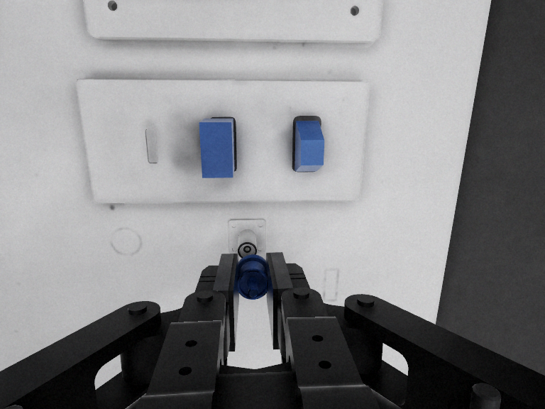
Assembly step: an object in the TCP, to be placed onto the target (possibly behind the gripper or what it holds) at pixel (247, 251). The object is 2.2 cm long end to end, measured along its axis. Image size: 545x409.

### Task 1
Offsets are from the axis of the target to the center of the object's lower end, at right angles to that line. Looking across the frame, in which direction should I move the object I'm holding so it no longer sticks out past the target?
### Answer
To the left.
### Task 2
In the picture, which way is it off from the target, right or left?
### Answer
right
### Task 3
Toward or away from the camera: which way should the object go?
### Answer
Toward the camera
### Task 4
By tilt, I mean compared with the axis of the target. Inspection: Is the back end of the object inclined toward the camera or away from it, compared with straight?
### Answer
The back end is inclined 5° toward the camera.
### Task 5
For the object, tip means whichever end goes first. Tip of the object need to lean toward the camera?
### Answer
Yes
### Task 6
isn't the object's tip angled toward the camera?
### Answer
no
